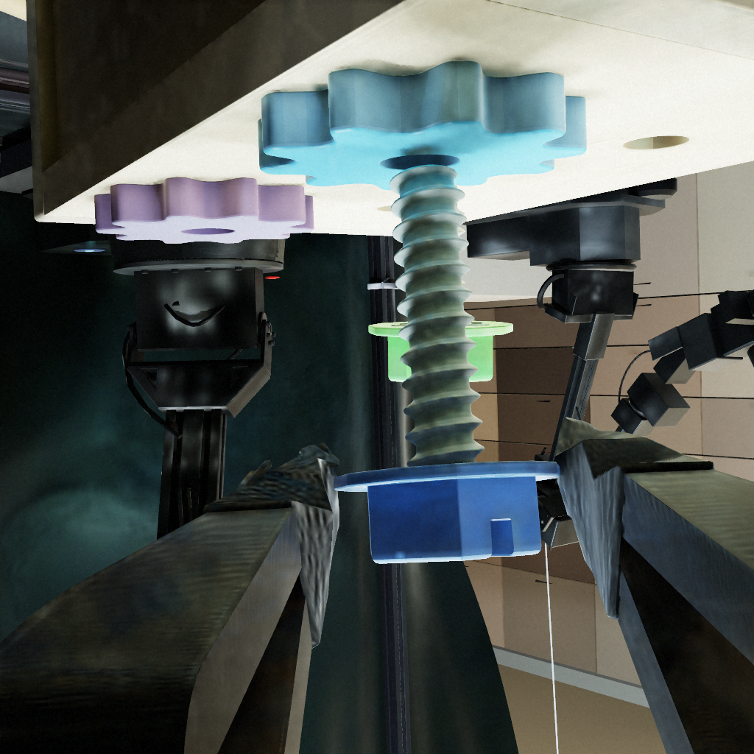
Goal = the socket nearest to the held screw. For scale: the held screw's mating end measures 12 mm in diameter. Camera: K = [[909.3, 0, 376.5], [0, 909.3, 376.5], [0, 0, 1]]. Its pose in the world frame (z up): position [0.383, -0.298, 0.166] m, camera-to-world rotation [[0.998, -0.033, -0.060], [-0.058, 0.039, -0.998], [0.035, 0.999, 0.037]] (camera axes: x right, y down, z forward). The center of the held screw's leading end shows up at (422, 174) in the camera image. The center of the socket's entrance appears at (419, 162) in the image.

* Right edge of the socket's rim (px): (459, 161)
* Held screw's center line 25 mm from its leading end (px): (433, 328)
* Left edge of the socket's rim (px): (379, 164)
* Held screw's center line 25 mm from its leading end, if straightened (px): (428, 332)
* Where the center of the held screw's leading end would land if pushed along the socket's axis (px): (422, 153)
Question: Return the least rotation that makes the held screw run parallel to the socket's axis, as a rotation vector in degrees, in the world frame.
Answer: [11, -2, 0]
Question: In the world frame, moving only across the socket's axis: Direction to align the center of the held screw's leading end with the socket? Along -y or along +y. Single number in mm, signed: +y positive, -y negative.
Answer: -7
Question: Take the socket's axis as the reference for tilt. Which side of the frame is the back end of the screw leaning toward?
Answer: Right
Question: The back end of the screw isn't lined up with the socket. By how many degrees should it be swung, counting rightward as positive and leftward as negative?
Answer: -2°
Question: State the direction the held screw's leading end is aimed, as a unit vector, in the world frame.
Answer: [-0.03, -0.20, -0.98]
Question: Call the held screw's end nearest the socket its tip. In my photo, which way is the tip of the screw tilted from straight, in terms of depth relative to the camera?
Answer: Away from the camera
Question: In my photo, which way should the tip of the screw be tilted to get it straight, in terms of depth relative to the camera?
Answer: Toward the camera
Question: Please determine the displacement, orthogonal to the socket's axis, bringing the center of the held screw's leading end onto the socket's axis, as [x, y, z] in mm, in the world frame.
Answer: [-0.5, -7.3, 0.0]
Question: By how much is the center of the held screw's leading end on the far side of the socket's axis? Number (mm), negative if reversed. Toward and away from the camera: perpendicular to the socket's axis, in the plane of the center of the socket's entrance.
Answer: -7
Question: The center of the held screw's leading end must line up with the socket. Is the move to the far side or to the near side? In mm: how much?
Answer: Far side, 7 mm
